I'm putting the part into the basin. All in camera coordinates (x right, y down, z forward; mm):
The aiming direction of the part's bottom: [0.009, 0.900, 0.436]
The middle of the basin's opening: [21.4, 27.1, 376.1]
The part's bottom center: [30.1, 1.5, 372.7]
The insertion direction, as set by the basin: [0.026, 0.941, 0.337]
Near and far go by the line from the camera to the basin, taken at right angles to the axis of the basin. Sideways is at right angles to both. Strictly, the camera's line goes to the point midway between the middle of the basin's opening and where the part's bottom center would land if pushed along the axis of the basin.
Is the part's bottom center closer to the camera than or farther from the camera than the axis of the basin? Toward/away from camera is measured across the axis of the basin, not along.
farther

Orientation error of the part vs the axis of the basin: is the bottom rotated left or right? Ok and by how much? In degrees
left, 1 degree

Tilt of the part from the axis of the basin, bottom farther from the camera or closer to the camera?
farther

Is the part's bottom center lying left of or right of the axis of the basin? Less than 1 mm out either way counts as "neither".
right
